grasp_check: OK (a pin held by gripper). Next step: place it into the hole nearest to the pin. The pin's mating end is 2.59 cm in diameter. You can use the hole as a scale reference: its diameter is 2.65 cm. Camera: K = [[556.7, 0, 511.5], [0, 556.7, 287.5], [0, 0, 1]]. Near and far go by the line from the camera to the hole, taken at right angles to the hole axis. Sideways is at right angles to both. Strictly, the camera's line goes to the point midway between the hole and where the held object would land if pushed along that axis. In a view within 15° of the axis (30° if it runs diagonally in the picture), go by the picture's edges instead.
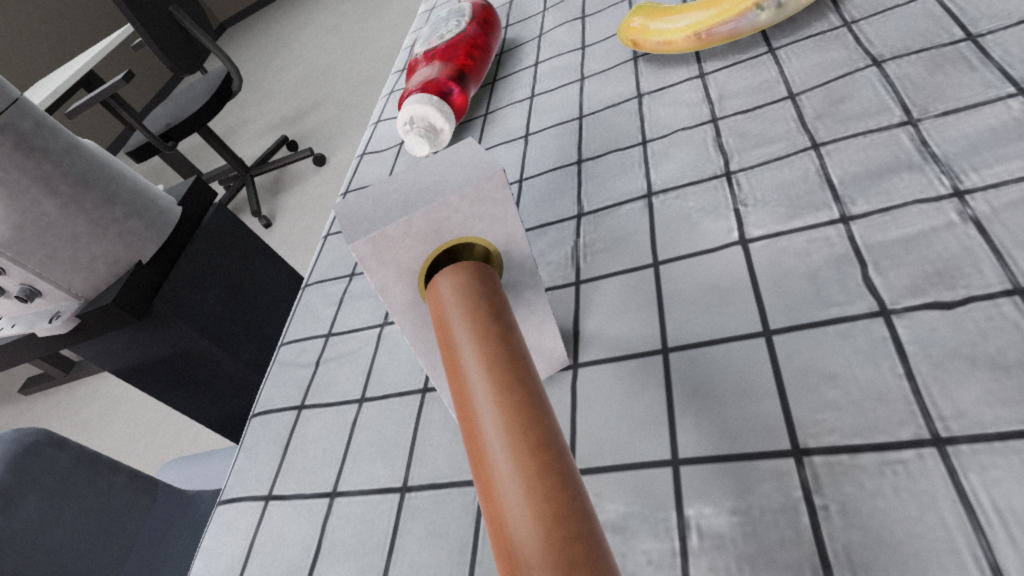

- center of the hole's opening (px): (461,276)
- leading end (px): (462,288)
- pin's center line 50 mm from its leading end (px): (503,408)
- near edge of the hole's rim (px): (444,249)
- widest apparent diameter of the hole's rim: 78 px
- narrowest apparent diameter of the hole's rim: 61 px
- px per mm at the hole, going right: 2.9
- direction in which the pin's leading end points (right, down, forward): [-0.29, -0.66, 0.69]
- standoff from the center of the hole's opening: 3.3 mm
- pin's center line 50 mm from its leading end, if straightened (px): (524,385)
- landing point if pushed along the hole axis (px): (459,283)
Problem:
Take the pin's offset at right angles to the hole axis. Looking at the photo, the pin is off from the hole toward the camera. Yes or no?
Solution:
No
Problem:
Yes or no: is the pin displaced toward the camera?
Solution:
No
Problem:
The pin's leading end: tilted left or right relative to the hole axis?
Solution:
right
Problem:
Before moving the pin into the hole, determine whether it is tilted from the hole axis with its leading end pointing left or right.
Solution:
right
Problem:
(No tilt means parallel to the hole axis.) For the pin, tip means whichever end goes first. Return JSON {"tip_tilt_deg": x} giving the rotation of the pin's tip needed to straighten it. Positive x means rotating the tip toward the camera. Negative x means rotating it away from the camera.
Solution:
{"tip_tilt_deg": -5}
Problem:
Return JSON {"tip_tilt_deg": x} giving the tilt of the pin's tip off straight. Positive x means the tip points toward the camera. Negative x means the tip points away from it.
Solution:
{"tip_tilt_deg": 5}
